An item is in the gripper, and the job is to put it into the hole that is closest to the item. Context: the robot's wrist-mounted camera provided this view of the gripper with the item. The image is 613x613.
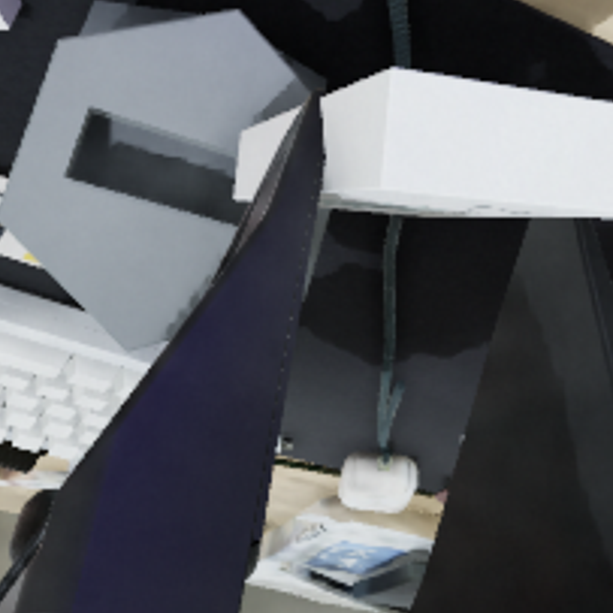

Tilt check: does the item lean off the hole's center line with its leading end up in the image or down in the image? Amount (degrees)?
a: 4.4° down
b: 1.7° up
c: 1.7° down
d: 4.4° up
c
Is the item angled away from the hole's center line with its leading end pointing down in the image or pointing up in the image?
Down
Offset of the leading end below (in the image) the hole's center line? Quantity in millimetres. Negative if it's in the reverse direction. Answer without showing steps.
+0.3
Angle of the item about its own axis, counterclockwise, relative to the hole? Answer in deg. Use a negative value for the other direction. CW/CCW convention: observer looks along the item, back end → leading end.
+11.2
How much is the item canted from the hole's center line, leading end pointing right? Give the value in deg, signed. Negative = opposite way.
-4.2
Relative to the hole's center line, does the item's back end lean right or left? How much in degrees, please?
Right, 4.2°
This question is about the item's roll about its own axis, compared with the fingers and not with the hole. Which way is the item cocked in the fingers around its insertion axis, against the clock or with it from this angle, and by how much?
Against the clock, 12.4°
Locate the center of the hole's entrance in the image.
[185, 174]
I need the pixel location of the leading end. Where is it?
[338, 176]
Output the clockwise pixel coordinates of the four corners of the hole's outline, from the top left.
[88, 105], [297, 171], [276, 239], [63, 177]
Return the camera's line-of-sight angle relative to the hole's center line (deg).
4.7°
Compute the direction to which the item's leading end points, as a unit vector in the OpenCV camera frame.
[-0.35, 0.11, 0.93]
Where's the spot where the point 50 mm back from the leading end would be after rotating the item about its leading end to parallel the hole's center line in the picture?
[412, 171]
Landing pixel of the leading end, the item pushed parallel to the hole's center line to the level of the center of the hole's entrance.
[333, 176]
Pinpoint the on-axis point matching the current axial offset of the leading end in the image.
[186, 173]
